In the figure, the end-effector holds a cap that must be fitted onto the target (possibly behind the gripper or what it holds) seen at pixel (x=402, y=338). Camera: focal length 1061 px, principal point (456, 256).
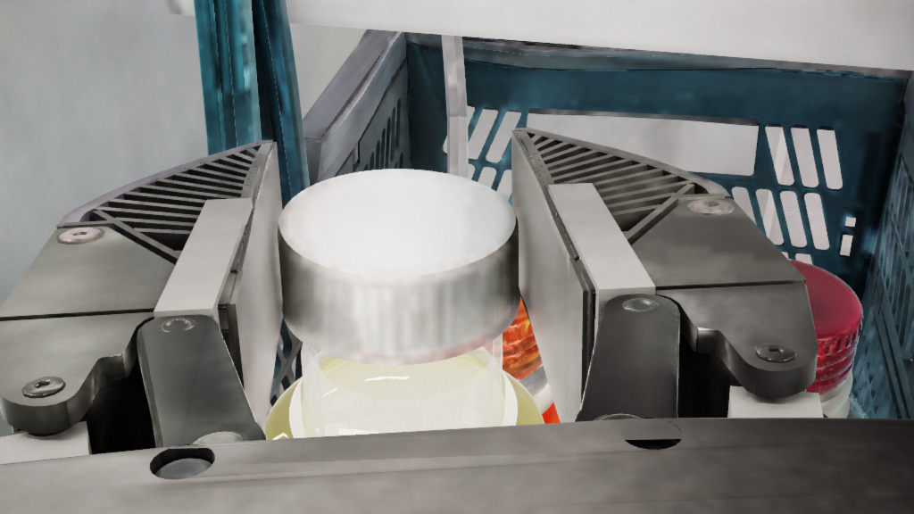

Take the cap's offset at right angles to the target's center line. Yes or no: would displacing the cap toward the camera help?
Yes

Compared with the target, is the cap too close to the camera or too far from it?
Too far

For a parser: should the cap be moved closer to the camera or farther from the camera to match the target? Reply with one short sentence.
It should be moved closer to the camera.

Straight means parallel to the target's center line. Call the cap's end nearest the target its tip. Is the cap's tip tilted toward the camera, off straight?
Yes.
